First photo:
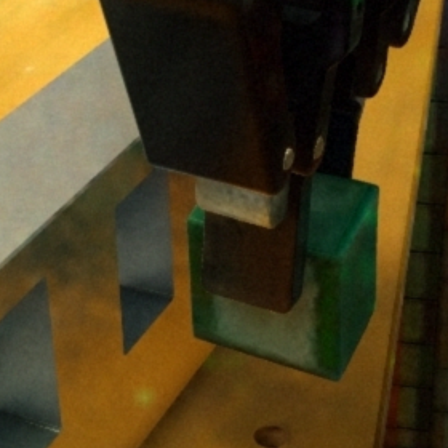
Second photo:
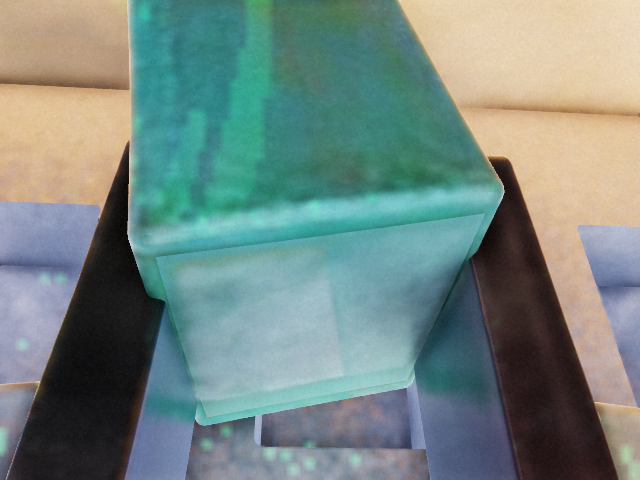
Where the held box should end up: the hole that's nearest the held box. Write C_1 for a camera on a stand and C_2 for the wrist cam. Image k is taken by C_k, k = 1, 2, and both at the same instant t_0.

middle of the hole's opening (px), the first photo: [146, 256]

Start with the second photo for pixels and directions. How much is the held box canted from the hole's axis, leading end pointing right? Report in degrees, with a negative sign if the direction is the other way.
0.8
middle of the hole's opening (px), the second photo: [347, 315]

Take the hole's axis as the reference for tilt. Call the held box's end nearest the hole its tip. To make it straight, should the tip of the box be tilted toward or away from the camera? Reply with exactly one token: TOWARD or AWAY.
AWAY

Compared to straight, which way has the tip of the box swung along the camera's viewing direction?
Toward the camera
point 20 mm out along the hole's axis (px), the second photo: [363, 250]
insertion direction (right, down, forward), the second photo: [-0.06, 0.56, 0.83]

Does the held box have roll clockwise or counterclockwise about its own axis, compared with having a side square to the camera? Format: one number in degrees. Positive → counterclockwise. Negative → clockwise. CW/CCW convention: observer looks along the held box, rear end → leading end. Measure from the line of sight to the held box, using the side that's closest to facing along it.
9.5

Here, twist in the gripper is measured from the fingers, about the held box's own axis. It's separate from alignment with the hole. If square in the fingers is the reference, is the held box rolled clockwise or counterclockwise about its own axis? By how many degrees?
counterclockwise, 12.1°
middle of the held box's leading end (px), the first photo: [209, 244]
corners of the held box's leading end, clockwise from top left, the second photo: [178, 188], [339, 170], [412, 390], [196, 432]
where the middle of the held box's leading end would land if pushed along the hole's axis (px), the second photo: [280, 312]
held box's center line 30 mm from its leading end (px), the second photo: [279, 113]

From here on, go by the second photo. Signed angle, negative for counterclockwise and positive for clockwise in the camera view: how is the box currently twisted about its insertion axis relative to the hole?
-12.2°

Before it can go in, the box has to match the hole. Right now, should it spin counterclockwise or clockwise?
clockwise
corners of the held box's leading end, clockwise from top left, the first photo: [227, 148], [233, 267], [190, 338], [180, 219]
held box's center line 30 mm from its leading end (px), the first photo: [325, 276]
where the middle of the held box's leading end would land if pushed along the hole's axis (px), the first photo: [165, 235]
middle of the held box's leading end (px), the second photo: [280, 276]
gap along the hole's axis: 11.8 mm

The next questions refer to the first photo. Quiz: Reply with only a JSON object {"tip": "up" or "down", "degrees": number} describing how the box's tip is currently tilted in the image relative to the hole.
{"tip": "up", "degrees": 3.1}

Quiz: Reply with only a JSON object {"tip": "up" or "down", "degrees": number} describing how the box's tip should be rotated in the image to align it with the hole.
{"tip": "down", "degrees": 3.1}
